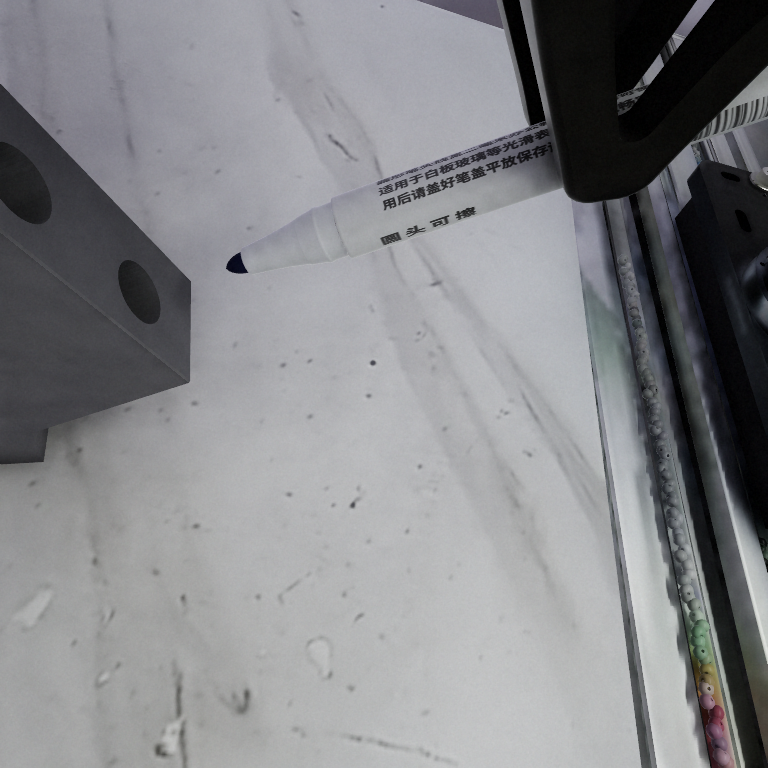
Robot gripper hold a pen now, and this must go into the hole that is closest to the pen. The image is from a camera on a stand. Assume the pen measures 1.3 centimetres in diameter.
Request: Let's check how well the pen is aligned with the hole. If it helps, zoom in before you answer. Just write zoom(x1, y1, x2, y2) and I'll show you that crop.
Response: zoom(80, 100, 470, 490)
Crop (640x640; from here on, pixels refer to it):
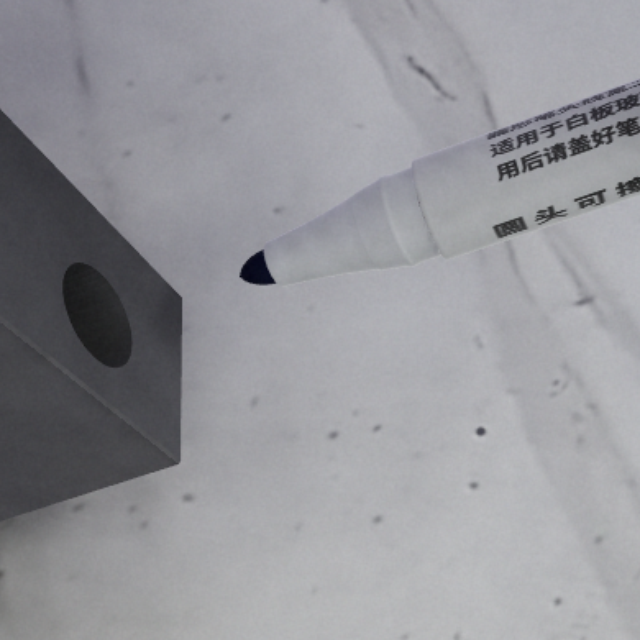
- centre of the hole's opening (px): (98,315)
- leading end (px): (239,276)
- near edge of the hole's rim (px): (71,324)
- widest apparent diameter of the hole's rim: 114 px
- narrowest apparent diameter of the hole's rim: 54 px
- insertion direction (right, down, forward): [-0.94, 0.28, 0.19]
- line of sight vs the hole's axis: 61°
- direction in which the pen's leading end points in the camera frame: [-0.94, 0.28, 0.19]
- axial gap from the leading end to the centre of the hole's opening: 23.6 mm
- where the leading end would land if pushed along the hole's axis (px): (84,331)
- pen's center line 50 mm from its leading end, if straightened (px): (604,147)
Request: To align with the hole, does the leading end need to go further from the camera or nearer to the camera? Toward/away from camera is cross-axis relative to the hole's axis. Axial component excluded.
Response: further
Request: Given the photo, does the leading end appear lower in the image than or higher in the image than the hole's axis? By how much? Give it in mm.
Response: lower, 1.4 mm
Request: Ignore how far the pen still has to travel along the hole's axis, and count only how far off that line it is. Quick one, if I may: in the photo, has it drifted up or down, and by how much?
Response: Down, 1.4 mm
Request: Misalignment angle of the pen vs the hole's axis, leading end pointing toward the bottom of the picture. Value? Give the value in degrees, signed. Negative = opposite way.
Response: 0
